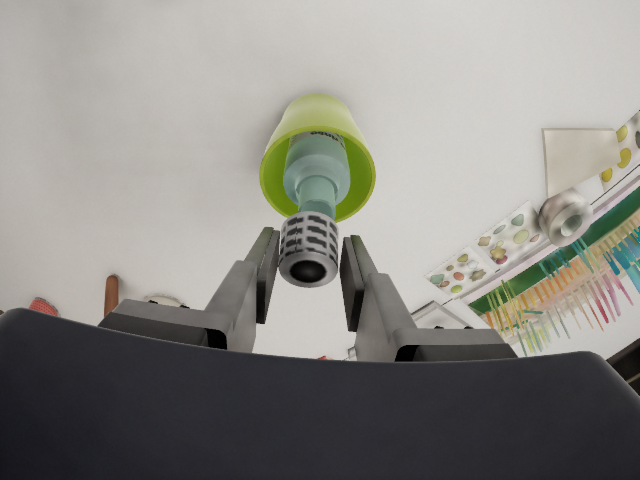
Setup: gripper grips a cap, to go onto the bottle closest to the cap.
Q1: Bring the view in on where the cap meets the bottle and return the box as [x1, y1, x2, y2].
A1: [210, 160, 370, 320]
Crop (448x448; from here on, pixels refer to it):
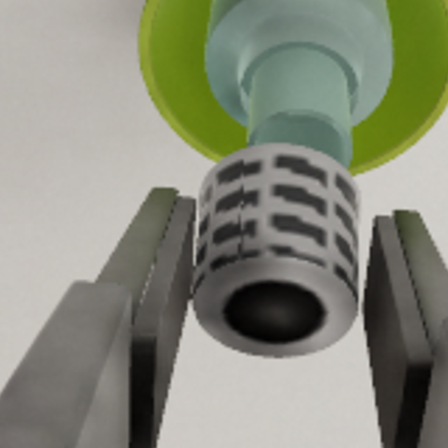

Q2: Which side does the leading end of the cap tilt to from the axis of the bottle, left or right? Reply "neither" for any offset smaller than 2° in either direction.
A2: neither

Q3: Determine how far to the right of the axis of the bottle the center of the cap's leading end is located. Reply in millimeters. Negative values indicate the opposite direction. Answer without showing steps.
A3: -3

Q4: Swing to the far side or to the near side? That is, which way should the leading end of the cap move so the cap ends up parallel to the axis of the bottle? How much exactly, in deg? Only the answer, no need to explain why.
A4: 5° to the far side

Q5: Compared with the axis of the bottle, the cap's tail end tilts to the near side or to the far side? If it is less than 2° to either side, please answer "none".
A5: far side

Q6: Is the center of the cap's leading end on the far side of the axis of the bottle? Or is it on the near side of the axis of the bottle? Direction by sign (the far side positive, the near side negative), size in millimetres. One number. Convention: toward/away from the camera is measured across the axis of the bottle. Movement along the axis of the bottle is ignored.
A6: -5

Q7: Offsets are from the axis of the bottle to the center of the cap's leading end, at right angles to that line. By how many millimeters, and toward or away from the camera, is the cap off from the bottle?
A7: 5 mm toward the camera.
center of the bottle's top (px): (299, 152)
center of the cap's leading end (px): (279, 204)
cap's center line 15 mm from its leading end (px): (276, 272)
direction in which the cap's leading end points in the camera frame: [0.02, -0.72, 0.69]
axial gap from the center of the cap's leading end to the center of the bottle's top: 21 mm
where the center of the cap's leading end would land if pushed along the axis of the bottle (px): (282, 131)
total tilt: 5°
